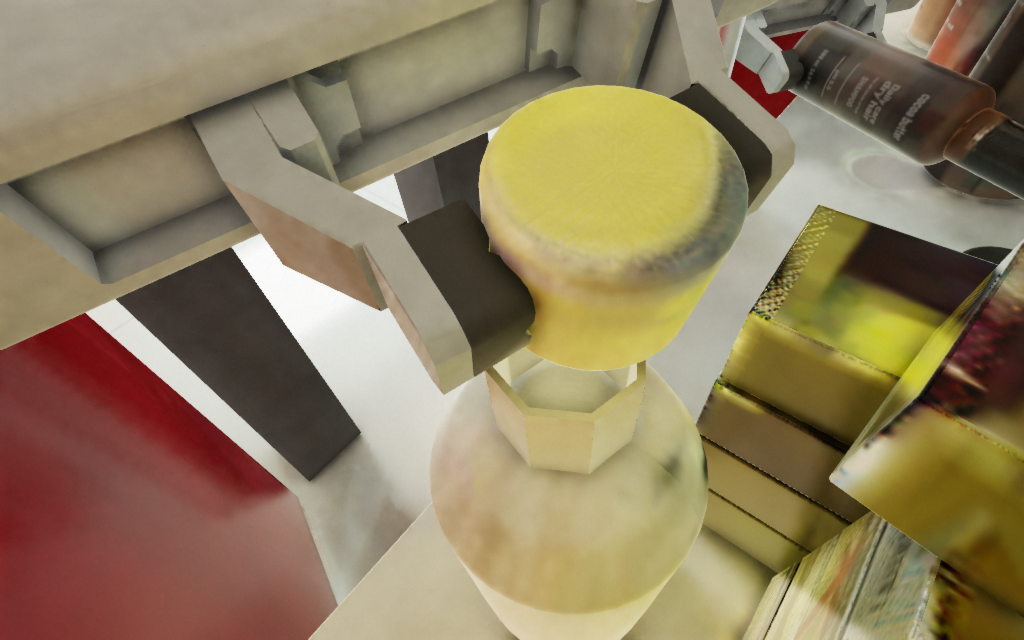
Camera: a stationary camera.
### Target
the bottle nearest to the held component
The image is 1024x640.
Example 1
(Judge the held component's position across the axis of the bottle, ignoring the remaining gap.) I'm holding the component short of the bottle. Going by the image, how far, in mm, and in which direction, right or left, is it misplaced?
3.2 mm, right
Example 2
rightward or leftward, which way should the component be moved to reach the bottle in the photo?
leftward
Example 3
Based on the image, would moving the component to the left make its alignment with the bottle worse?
No
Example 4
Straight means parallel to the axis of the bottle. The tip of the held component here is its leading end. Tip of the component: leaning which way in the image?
Left
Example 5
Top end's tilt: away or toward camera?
toward
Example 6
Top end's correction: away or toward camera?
away
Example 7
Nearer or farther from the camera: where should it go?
nearer
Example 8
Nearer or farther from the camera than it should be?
farther
